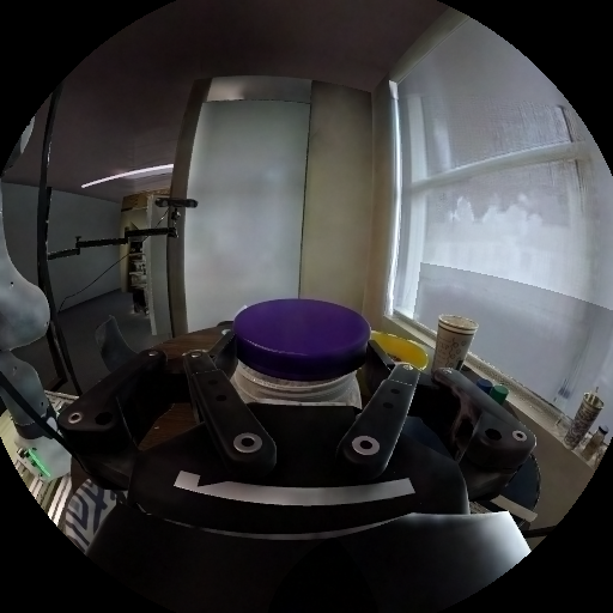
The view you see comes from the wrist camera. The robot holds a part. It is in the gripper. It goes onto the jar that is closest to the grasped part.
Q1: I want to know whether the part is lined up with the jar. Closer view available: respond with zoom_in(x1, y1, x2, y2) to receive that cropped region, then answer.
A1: zoom_in(170, 220, 420, 470)
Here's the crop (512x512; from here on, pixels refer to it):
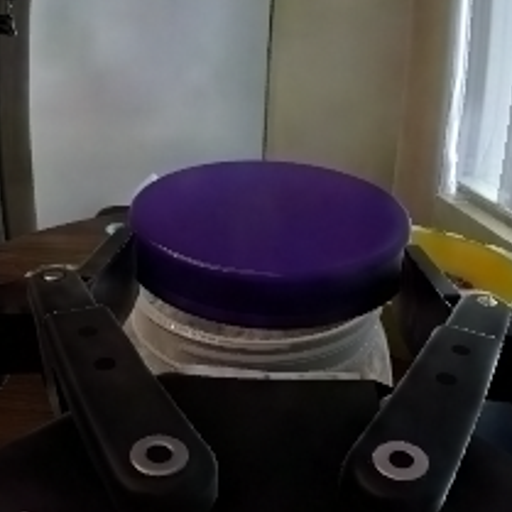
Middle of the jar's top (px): (257, 271)
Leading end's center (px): (269, 242)
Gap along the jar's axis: 12.3 mm
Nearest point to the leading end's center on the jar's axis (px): (259, 238)
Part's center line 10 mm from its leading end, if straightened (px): (270, 214)
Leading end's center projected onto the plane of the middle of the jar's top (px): (266, 275)

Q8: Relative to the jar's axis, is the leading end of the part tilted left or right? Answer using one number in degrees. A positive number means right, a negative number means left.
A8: 0.3

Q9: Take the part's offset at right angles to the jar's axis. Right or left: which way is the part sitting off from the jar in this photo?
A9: right

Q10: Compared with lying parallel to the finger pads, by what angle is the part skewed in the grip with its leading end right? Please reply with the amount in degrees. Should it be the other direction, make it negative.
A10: 1.2

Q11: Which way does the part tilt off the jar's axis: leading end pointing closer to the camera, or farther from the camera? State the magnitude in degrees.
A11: 5.6° farther

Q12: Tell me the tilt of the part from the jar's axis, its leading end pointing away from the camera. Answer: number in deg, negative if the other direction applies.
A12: 5.6
